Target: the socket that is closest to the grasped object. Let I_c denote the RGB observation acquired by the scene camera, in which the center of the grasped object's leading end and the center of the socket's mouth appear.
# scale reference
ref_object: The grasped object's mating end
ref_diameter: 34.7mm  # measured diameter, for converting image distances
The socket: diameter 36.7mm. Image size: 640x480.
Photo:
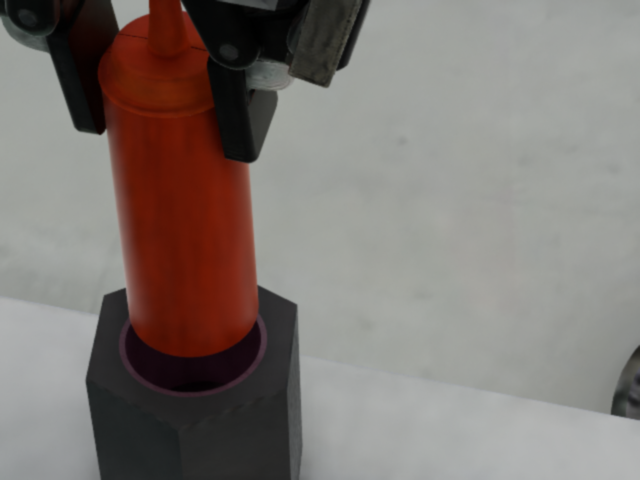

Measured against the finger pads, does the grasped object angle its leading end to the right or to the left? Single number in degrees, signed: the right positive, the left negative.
-2
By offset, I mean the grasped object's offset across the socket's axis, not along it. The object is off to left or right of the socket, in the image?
Right
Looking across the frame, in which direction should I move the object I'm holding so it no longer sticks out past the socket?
To the left.
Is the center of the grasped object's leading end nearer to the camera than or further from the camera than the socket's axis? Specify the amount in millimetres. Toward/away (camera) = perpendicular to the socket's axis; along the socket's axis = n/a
further, 4.0 mm
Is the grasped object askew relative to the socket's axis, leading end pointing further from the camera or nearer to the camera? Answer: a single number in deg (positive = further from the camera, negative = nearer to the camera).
0
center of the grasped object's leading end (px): [194, 310]
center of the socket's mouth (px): [193, 340]
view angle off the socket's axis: 42°
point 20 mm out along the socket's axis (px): [188, 289]
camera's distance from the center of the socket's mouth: 52.7 cm
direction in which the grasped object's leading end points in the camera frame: [0.02, 0.71, 0.71]
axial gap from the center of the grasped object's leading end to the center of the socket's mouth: 7.3 mm
